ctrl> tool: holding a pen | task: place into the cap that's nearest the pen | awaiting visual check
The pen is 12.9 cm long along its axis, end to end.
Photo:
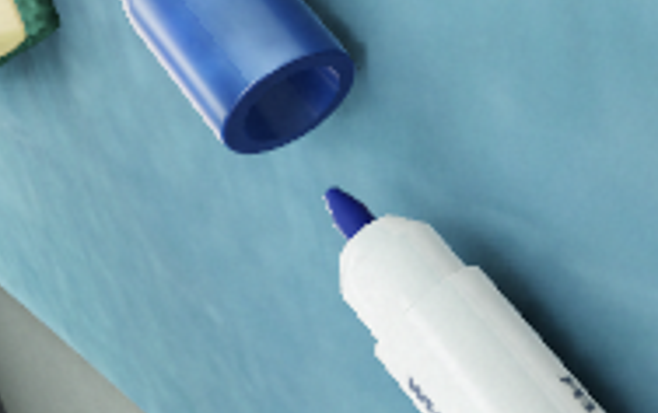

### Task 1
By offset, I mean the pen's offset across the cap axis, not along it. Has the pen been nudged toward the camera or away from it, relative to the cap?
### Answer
Away from it

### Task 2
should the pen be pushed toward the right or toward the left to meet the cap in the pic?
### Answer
toward the right

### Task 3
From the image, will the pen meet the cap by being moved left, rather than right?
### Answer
No

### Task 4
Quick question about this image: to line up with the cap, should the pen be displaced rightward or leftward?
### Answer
It should be displaced rightward.
